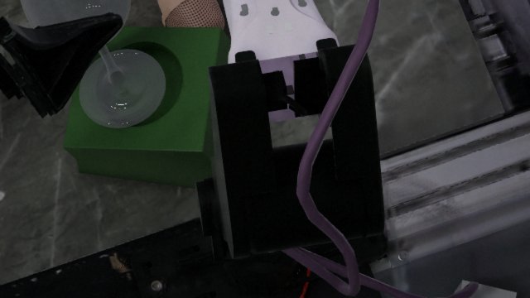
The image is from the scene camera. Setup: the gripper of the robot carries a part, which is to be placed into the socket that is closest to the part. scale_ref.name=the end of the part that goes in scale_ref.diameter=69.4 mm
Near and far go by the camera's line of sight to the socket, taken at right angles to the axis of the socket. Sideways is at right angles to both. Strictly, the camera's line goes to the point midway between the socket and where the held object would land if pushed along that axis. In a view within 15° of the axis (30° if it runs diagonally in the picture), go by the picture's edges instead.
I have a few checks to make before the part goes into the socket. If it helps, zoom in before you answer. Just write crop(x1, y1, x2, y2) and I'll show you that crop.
crop(0, 20, 220, 240)
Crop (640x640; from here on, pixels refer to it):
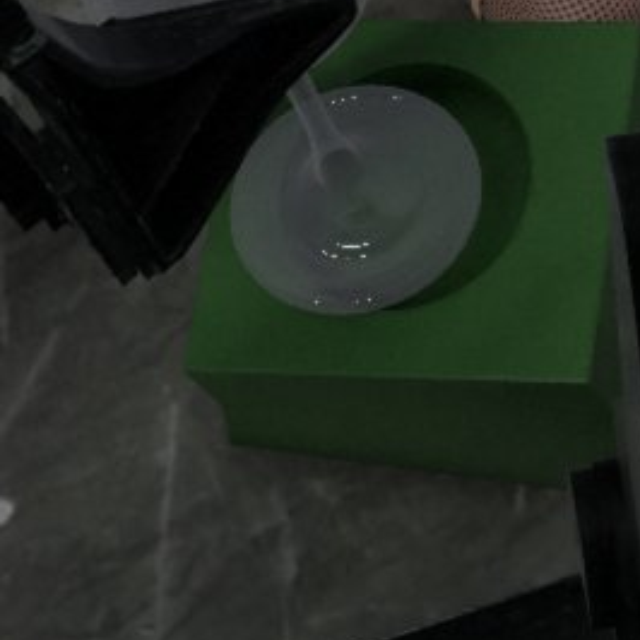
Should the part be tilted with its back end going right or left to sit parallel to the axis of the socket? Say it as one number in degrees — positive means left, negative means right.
9
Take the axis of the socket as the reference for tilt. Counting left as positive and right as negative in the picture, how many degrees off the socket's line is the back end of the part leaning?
-9°
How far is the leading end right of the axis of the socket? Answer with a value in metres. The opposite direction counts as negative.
-0.0126
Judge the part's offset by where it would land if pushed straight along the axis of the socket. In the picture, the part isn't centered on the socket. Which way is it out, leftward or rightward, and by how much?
Leftward, 12.6 mm
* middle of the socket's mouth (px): (404, 185)
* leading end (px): (357, 203)
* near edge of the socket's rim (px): (483, 272)
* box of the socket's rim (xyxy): [279, 63, 530, 310]
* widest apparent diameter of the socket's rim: 267 px
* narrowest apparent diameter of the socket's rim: 230 px
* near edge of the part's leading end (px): (432, 285)
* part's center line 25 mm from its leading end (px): (335, 158)
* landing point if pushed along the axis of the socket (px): (368, 214)
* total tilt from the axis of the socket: 9°
